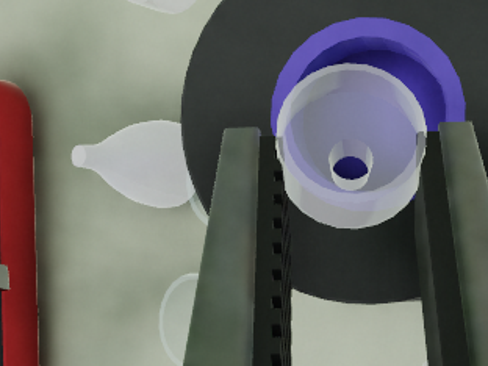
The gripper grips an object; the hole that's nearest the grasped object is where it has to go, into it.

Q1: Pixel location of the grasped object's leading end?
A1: (350, 173)
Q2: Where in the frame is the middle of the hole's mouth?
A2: (367, 113)
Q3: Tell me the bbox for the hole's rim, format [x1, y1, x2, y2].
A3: [289, 36, 446, 191]
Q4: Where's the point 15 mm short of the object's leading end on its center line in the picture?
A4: (352, 136)
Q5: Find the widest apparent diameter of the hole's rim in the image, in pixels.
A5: 157 px
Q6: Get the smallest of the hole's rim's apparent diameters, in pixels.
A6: 154 px
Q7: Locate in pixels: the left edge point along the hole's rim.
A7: (289, 114)
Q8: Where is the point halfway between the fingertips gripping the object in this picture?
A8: (352, 194)
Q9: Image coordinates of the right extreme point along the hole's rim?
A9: (446, 113)
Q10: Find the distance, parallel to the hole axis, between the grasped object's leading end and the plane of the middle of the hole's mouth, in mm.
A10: Unclear when looking along the axis: probably 12 to 31 mm. A side view would settle it.
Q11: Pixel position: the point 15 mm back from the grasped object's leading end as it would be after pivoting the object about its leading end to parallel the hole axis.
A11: (332, 162)
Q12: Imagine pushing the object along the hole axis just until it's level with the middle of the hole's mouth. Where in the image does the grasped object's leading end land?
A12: (365, 182)
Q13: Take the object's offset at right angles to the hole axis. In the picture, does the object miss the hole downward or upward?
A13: It misses downward in the picture.
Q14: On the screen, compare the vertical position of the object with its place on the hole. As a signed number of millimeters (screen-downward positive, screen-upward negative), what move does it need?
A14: -10.8 mm
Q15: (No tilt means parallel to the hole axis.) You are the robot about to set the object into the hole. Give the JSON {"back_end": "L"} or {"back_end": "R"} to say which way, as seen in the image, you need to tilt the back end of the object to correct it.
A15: {"back_end": "L"}
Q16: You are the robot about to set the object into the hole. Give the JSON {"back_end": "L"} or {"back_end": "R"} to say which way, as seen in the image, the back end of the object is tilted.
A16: {"back_end": "R"}
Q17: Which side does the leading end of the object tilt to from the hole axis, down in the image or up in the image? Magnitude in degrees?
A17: down, 13°
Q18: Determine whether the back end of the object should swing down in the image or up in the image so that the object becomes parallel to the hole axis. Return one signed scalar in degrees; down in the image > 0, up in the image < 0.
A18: 13
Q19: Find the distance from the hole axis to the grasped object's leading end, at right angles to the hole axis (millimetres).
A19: 10.8 mm
